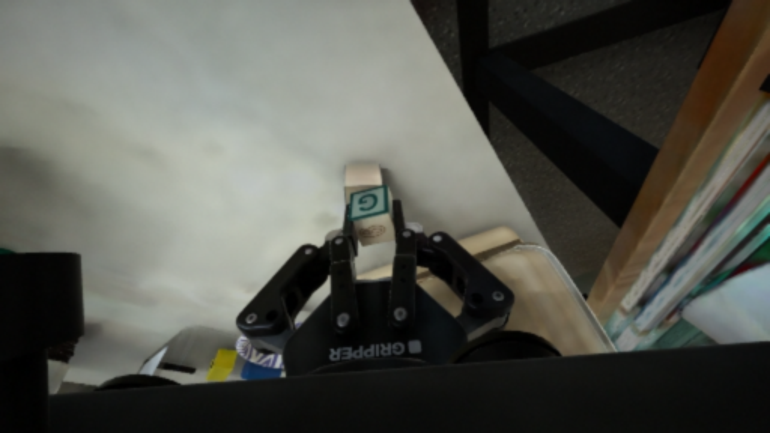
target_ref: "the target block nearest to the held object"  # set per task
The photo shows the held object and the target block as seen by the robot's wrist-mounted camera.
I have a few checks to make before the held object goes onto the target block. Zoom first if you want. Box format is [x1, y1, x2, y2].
[290, 110, 450, 270]
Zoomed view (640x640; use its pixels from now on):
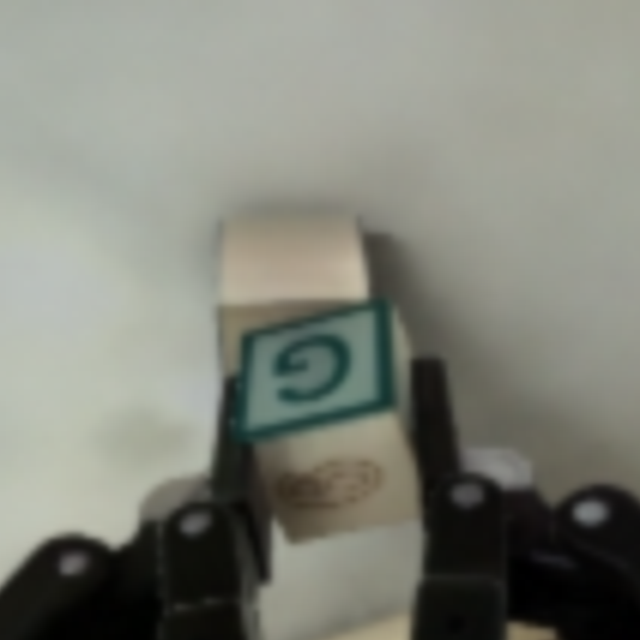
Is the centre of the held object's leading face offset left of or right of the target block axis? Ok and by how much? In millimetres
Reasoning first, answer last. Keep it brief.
Leading end at (339, 367), target block at (295, 361)
Gap along the axis ≈ 3.0 mm
Pushed straight on, it lands at (338, 358)
Its miss has a component of 43.3 px right
Scale that way ≈ 5.04 px/mm
Offset = 43.3 / 5.04 = 8.6 mm
=> Right, 8.6 mm
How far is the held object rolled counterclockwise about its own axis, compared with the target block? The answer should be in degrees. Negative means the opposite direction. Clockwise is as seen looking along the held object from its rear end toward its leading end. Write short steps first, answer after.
Across its leading end, its midline runs from (268, 384) to (412, 350)
Matched to the target block, that would run from (263, 366) to (415, 369)
So it's rolled about 20° counterclockwise
=> +20
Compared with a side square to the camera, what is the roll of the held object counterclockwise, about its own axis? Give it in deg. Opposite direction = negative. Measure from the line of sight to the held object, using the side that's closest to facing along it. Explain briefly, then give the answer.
Across its leading end, its midline runs from (268, 384) to (412, 350)
Square to the camera, that would run from (263, 367) to (415, 368)
So it's rolled about 19° counterclockwise
=> +19
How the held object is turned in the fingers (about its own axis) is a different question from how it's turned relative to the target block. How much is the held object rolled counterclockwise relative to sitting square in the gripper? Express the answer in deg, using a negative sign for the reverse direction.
+13
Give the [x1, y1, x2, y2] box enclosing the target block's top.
[213, 298, 374, 419]
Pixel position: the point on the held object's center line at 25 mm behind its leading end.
(338, 462)
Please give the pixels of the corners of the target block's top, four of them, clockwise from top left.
(213, 302), (374, 298), (368, 414), (222, 419)
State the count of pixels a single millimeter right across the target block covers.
5.1
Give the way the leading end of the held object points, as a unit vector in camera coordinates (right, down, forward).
[-0.02, -0.72, 0.69]
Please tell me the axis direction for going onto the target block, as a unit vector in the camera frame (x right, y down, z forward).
[-0.10, -0.69, 0.72]
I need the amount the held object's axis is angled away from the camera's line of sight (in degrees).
43°
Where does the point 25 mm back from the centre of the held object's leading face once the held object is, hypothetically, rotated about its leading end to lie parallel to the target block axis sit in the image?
(349, 456)
